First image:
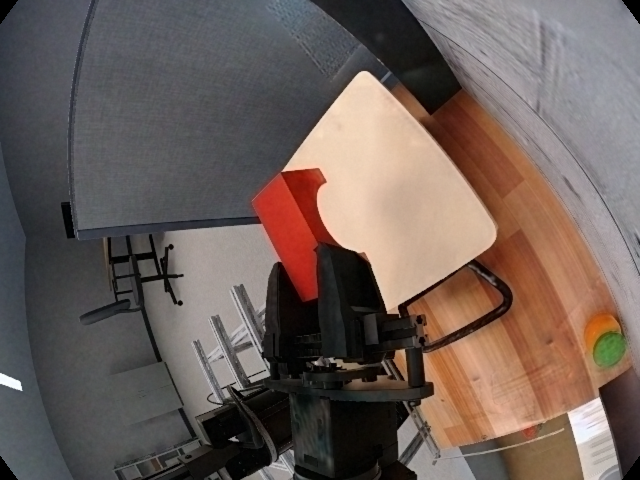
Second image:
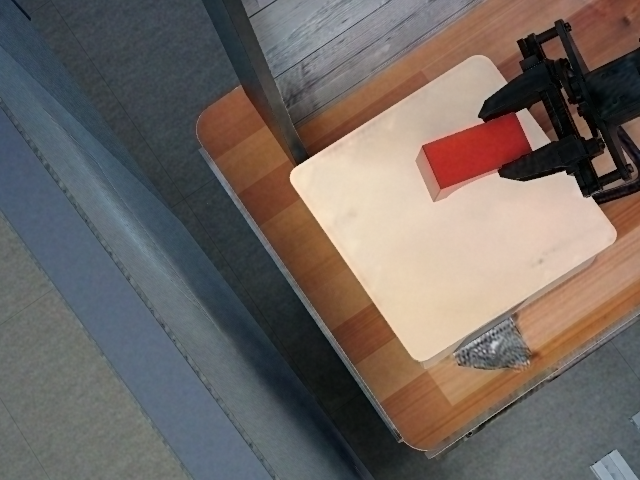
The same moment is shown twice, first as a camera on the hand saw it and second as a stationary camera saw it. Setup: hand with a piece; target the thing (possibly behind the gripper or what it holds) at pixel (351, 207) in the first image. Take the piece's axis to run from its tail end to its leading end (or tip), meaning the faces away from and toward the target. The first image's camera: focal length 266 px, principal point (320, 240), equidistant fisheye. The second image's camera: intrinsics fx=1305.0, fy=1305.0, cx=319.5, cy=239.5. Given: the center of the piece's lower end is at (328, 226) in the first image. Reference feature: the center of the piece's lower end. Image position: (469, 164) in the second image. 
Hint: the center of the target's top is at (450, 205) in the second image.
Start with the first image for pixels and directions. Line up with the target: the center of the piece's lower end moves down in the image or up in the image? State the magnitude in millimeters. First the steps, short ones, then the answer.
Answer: Leading end at (328, 226), target at (351, 207)
Gap along the axis ≈ 44.5 mm
Pushed straight on, it lands at (369, 223)
Its miss has a component of 16.1 px down in the image
Scale that way ≈ 1.41 px/mm
Offset = 16.1 / 1.41 = 11.4 mm
Final answer: up, 11.4 mm
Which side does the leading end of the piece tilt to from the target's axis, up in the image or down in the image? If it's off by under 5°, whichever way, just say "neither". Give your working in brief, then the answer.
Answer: Leading end at (328, 226)
30 mm back along its center line: (291, 241)
If it were straight, that would be at (287, 230)
The difference has a component of 11.3 px down in the image
At about 2.09 px/mm, that's 11.3 / 2.09 = 5.4 mm
Its tail end leans asin(5.4 / 30) = 10° that way, so its leading end points up in the image
Final answer: up
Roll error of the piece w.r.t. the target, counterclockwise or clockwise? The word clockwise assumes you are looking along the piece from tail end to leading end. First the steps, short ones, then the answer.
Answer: Across its leading end, its midline runs from (303, 180) to (353, 274)
Matched to the target, that would run from (298, 185) to (359, 271)
So it's rolled about 10° clockwise
Final answer: clockwise
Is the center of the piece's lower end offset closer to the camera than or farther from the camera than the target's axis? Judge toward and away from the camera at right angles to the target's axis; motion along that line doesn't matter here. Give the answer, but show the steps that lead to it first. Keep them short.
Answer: The first image: leading end at (328, 226), target at (351, 207)
The second image: leading end at (469, 164), target at (450, 205)
Let g be the gap along the axis, d the offset away from the first image's camera, and s the offset downward in the first image
s ≈ 11.4 mm
In the first image it looks 12.9 mm out along the axis: 0.58 g + 0.81 d - 0.04 s = 12.9
In the second image it looks 24.1 mm out along the axis: 0.21 g - 0.98 d - 0.02 s = 24.1
Solving: g = 44.4 mm, d = -15.3 mm
Final answer: closer
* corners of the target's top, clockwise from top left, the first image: (363, 66), (507, 243), (335, 338), (262, 191)
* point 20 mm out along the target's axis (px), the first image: (333, 207)
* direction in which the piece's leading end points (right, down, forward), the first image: [0.60, -0.27, 0.75]
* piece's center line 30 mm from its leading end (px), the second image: (479, 149)
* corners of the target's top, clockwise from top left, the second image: (284, 173), (487, 44), (622, 237), (411, 372)
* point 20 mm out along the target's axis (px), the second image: (450, 198)
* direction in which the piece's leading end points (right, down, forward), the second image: [-0.08, 0.24, 0.97]
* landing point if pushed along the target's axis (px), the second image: (468, 181)
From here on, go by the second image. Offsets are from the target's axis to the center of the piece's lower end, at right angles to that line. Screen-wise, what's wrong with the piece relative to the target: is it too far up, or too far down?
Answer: It's too far up on the screen.
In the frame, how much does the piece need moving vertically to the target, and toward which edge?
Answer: 14.9 mm, toward the bottom edge
